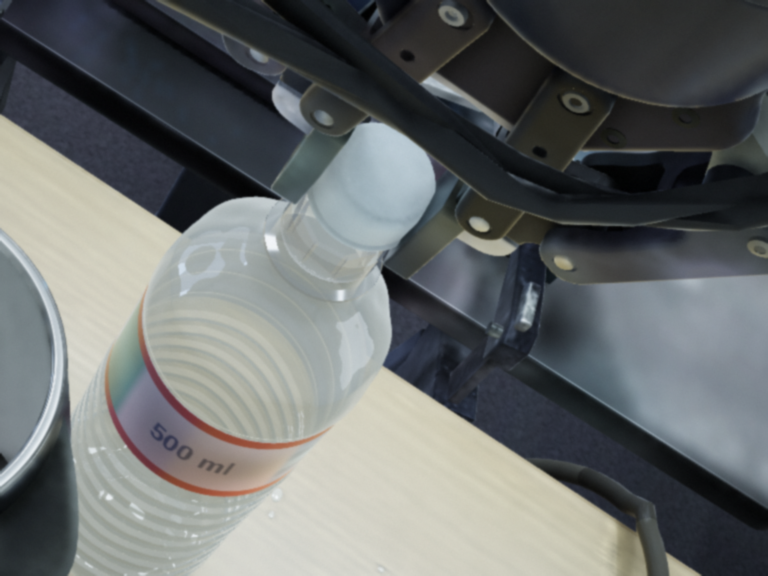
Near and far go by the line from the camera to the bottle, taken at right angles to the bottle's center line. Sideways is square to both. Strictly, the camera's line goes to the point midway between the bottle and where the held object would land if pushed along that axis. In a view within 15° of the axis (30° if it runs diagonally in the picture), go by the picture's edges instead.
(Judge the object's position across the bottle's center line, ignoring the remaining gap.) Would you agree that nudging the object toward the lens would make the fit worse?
No

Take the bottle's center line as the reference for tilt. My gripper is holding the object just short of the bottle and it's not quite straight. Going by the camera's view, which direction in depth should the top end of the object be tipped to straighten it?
Away from the camera
